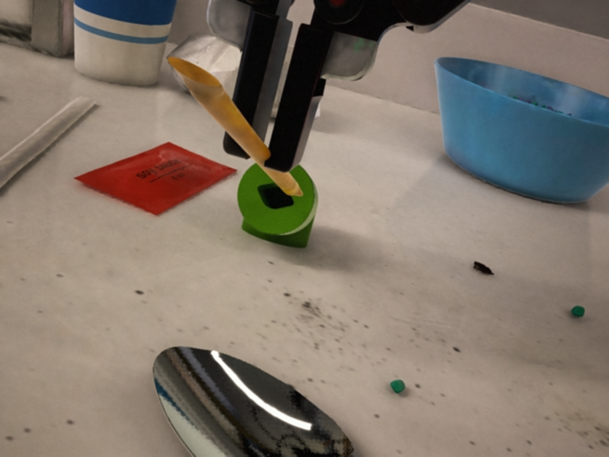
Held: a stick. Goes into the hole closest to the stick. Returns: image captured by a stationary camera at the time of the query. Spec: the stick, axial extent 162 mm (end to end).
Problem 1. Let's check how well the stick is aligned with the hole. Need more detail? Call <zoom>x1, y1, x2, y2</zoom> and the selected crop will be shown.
<zoom>230, 120, 370, 260</zoom>
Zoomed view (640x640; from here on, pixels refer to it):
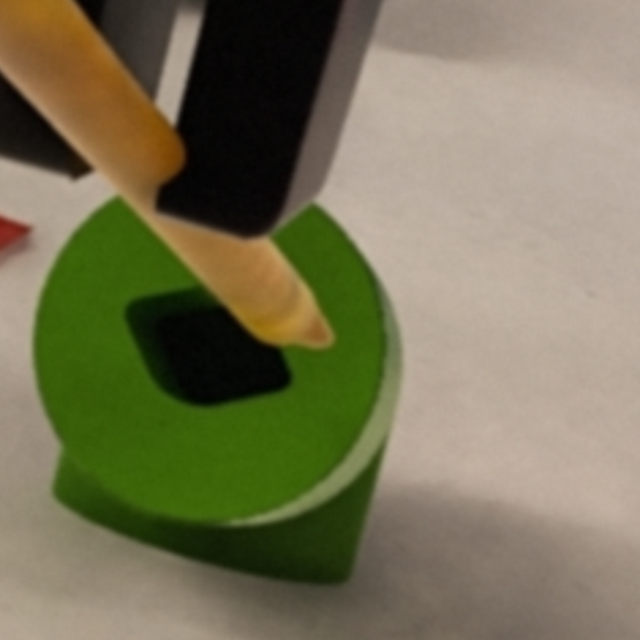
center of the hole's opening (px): (207, 345)
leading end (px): (287, 318)
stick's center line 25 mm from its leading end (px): (257, 284)
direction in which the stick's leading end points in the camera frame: [0.08, 0.05, 1.00]

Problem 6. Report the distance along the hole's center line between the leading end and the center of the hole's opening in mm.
Can't tell exactly when looking along the axis: probably 0 to 25 mm. A side view would settle it.
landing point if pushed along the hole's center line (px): (301, 330)
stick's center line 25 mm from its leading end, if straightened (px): (256, 295)
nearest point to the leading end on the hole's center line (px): (187, 334)

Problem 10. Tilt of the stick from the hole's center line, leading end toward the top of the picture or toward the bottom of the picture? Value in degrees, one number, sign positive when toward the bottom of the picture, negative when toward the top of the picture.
2

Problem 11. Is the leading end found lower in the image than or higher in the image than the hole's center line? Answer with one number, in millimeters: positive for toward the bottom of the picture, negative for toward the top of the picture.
-1.3

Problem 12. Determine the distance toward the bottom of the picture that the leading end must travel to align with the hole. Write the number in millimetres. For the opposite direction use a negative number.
1.3
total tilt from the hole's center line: 2 deg
